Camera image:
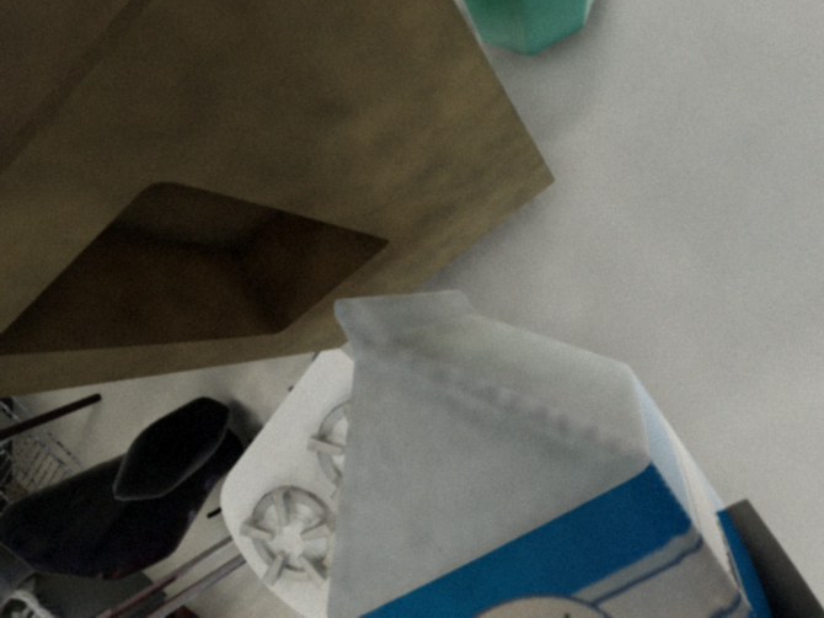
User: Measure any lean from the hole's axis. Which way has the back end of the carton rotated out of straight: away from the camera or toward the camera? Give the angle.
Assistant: Away from the camera, 4°
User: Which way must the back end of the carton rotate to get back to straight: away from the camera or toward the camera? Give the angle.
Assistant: Toward the camera, 4°
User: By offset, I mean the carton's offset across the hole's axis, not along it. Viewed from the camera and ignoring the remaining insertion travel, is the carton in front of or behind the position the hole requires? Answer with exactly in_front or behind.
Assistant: behind
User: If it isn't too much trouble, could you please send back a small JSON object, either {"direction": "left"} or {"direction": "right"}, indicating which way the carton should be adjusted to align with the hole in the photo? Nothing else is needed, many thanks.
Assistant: {"direction": "left"}
